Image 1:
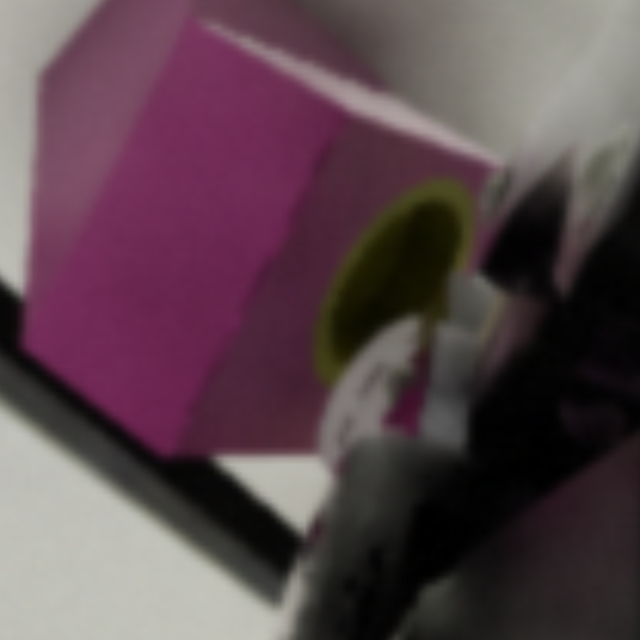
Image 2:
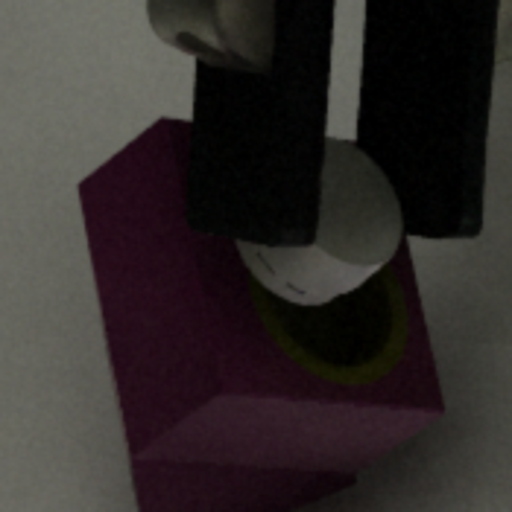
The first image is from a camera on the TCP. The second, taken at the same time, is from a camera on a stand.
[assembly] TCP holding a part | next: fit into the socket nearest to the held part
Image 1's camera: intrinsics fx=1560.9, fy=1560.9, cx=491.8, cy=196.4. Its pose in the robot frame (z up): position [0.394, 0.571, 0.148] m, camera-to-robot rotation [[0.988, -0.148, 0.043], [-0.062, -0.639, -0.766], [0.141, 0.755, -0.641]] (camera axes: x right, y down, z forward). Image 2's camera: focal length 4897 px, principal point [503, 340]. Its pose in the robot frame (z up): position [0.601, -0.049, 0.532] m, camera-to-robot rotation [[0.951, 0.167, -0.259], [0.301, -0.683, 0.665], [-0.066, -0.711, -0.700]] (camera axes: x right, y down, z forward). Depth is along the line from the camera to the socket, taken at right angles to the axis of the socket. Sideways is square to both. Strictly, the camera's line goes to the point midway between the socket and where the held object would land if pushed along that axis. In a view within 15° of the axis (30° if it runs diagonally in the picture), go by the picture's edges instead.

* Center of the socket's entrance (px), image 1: [398, 286]
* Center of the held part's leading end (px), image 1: [380, 396]
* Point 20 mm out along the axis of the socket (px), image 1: [531, 372]
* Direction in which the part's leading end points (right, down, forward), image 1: [-0.77, -0.44, 0.46]
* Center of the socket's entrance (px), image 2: [328, 296]
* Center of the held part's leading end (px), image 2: [289, 241]
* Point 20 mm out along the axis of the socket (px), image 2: [408, 238]
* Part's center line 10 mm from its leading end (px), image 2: [330, 211]
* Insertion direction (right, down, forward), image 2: [-0.60, 0.41, 0.69]
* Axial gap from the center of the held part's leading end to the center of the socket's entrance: 7.0 mm
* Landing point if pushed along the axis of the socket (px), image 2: [262, 262]
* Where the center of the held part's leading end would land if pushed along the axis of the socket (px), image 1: [335, 365]
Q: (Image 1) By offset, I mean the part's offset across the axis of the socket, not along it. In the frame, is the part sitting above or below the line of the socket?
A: Below
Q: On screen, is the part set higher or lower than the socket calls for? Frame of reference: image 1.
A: lower
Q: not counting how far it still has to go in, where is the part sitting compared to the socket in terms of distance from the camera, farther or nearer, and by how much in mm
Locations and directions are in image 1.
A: nearer, 2.0 mm
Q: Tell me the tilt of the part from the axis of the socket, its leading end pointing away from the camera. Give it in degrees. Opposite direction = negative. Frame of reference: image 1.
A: 1
